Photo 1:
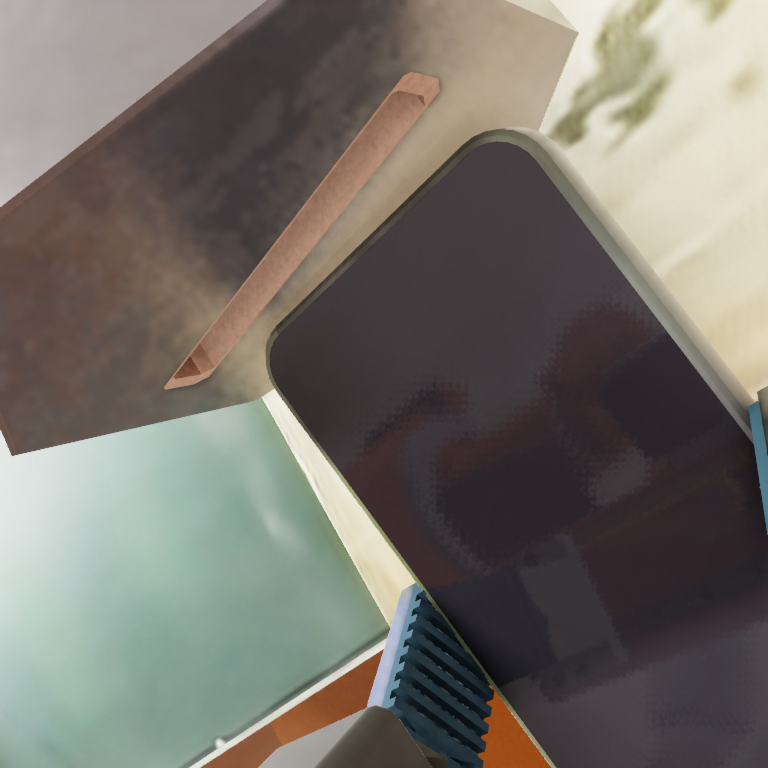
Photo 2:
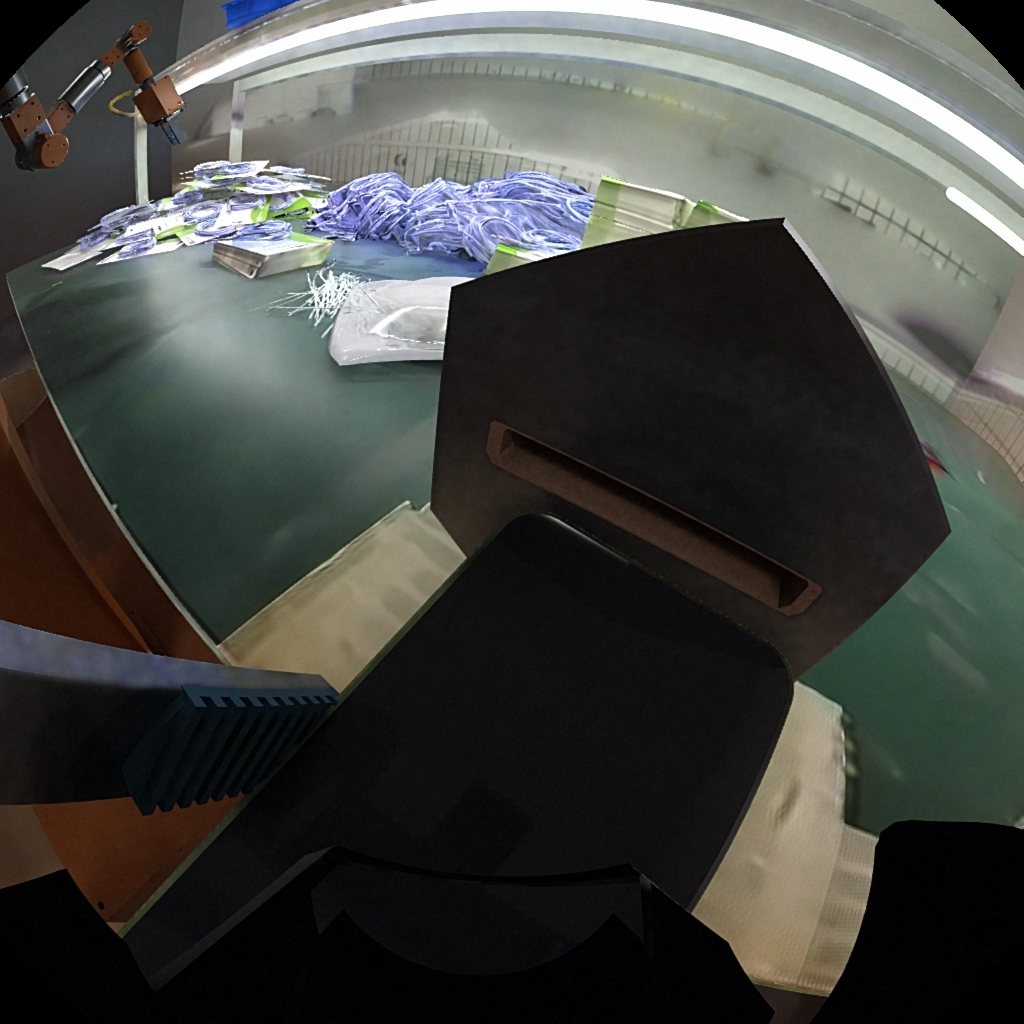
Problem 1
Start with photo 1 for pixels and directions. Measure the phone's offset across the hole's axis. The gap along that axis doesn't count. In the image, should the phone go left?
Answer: Yes

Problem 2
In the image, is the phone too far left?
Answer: No

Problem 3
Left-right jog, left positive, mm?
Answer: 14.7 mm

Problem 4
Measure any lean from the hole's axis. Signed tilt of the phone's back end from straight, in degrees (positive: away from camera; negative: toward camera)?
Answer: +12°

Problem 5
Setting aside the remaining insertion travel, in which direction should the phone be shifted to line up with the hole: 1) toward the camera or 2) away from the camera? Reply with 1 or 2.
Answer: 1

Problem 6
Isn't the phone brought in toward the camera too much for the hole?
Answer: No

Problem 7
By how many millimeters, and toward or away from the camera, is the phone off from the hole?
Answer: 4.9 mm away from the camera.
